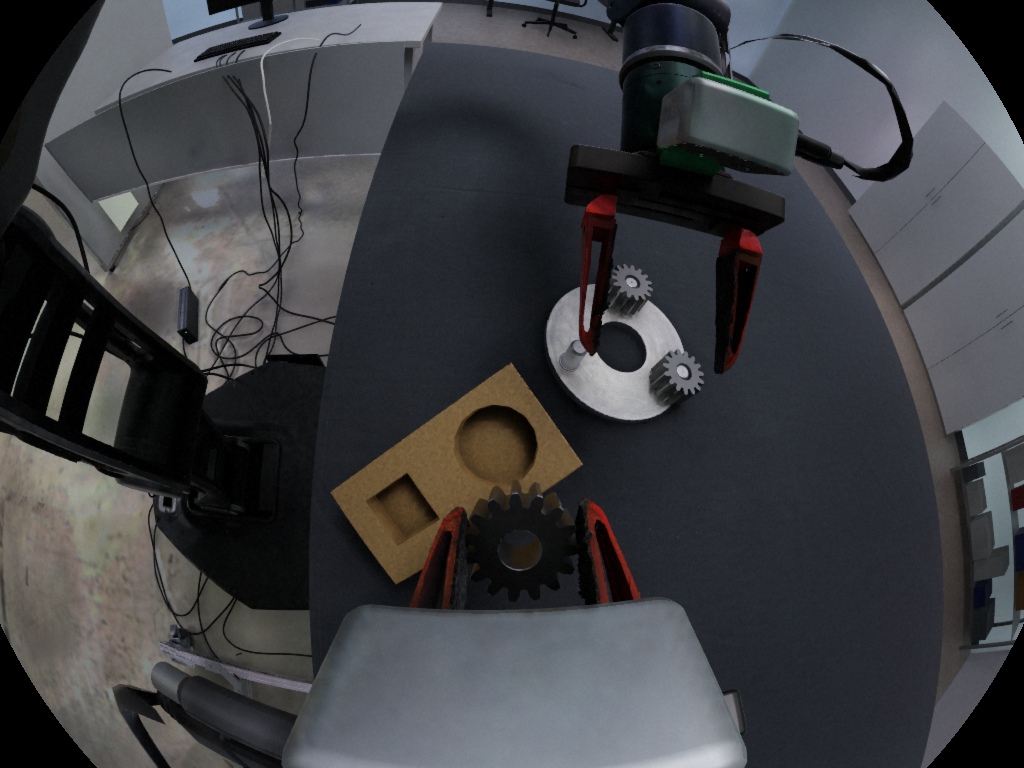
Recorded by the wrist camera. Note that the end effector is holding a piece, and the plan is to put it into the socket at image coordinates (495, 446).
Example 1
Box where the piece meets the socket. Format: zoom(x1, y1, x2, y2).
zoom(370, 340, 670, 640)
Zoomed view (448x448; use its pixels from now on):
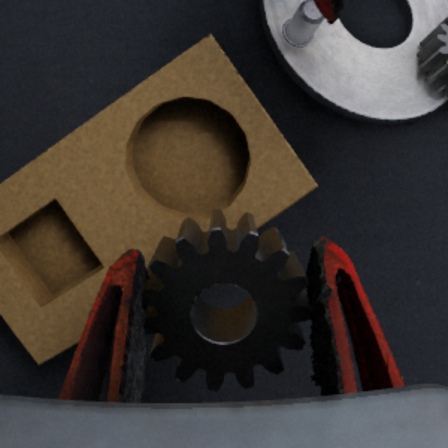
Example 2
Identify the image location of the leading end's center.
(224,283)
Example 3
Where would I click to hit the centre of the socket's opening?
(187,159)
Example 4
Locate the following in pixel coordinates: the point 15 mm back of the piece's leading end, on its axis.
(223,300)
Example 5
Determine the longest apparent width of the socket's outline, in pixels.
125
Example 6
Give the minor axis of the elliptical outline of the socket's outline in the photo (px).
123
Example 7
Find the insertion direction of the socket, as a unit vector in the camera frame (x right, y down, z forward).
[0.03, 0.06, 1.00]
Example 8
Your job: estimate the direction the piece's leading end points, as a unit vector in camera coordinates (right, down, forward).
[0.02, 0.07, 1.00]
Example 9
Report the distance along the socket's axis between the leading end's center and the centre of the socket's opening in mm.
Can't tell exactly when looking along the axis: roughly 35 to 56 mm. A look from the side would settle it.
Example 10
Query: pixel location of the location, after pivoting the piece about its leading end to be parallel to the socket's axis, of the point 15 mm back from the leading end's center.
(223,301)
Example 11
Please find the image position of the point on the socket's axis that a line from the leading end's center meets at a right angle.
(175,176)
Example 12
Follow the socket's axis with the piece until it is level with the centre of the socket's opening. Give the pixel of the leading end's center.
(225,244)
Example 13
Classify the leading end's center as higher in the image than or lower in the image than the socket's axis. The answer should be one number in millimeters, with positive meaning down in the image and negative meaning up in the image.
30.0
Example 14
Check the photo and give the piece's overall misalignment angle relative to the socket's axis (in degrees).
1
